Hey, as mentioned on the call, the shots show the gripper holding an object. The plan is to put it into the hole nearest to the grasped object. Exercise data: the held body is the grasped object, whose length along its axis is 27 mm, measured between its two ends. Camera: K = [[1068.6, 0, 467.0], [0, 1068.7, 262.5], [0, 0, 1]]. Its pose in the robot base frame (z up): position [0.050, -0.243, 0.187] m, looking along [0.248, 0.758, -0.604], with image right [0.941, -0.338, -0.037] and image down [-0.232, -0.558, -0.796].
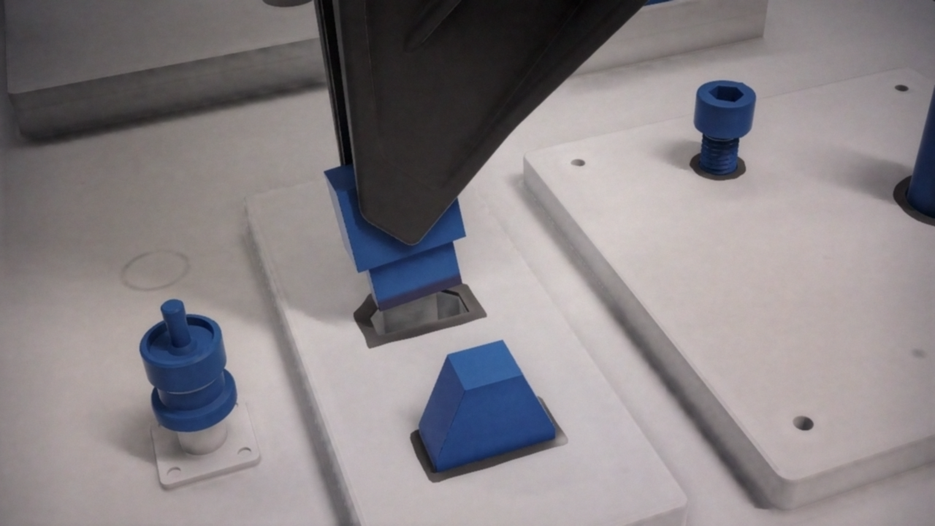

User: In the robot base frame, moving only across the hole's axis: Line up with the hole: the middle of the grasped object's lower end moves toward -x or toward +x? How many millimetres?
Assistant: -x, 0.3 mm
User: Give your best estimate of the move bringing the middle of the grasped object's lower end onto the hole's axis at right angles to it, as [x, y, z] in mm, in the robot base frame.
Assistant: [-0.3, 0.0, 0.0]
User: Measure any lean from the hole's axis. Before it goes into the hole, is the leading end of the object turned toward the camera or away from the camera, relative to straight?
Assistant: toward
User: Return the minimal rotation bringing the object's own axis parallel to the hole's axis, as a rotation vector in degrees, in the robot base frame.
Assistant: [11, 6, 0]
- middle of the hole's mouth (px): (416, 308)
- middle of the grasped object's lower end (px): (416, 289)
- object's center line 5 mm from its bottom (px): (410, 266)
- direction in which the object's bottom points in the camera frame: [0.19, 0.86, 0.47]
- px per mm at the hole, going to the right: 5.1
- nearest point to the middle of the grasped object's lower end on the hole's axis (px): (414, 289)
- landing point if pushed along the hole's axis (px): (417, 308)
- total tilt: 12 degrees
